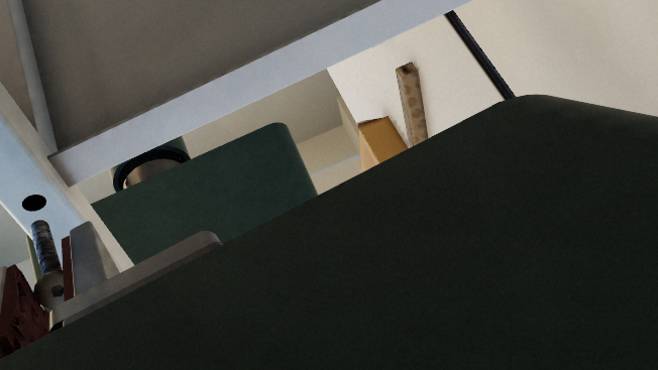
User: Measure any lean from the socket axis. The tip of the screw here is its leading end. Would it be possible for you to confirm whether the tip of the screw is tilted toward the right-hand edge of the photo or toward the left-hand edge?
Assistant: It is tilted toward the left-hand edge.

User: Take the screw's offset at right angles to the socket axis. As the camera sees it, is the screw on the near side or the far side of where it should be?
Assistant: the near side

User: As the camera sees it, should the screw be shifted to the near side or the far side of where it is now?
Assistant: the far side

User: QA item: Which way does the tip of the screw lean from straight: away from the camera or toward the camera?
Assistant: The tip leans 15° away from the camera.
